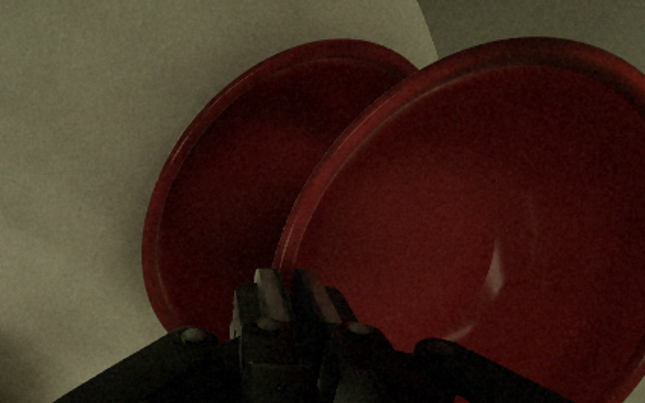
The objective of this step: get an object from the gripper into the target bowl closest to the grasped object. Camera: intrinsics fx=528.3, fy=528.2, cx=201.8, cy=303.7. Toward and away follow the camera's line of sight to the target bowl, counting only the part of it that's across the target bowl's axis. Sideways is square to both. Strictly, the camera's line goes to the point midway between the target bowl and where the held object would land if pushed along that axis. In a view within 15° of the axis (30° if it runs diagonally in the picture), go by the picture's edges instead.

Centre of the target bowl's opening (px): [308, 231]
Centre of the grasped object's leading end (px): [405, 259]
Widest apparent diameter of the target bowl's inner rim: 344 px
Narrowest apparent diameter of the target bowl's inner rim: 243 px
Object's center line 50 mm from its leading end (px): [480, 293]
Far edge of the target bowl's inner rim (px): [389, 287]
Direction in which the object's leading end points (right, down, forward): [-0.19, -0.32, 0.93]
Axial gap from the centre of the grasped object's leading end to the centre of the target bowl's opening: 33.8 mm
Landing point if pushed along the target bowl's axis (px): [358, 226]
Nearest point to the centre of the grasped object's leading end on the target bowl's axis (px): [353, 266]
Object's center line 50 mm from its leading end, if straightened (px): [496, 322]
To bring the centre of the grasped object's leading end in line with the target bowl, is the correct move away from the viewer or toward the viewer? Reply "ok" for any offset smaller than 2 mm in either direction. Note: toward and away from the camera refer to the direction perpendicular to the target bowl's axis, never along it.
Toward
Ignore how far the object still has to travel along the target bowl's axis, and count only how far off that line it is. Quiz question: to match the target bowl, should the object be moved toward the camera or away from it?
Toward it
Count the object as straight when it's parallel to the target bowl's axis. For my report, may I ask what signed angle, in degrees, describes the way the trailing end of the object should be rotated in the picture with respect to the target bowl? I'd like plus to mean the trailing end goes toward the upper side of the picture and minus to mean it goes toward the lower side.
-5.2°
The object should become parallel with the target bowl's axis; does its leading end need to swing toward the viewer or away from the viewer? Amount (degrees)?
Toward, 20.2 deg
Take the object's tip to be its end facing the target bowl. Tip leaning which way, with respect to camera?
Away from the camera.
